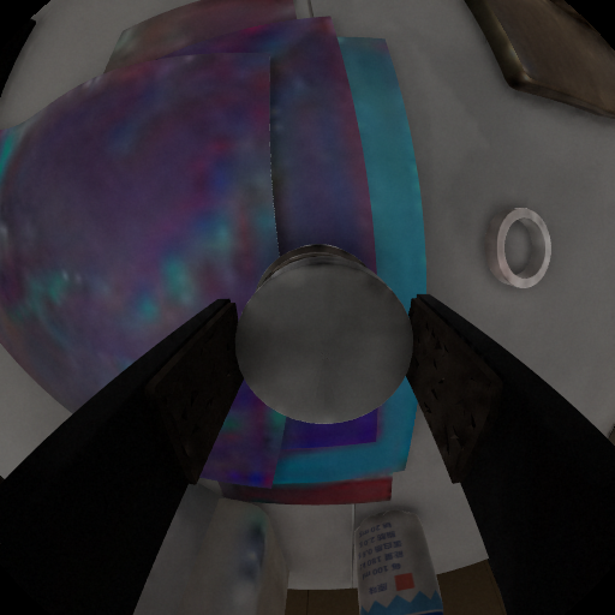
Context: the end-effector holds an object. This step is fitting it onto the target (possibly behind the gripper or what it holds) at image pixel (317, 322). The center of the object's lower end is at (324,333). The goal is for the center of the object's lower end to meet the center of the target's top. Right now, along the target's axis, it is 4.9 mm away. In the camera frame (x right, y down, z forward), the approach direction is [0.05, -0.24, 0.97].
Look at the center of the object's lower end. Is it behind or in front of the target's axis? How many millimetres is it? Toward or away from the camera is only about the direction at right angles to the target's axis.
behind, 2.2 mm

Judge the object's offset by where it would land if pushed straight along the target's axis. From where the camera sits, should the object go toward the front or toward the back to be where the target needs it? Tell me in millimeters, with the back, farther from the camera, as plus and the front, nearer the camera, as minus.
-2.2 mm

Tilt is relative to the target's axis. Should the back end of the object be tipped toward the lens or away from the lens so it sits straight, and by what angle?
Toward the lens, 4°

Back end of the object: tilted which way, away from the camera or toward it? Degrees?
Away from the camera, 4°
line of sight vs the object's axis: 24 deg
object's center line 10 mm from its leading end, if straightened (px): (324,345)
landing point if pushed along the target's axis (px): (324,329)
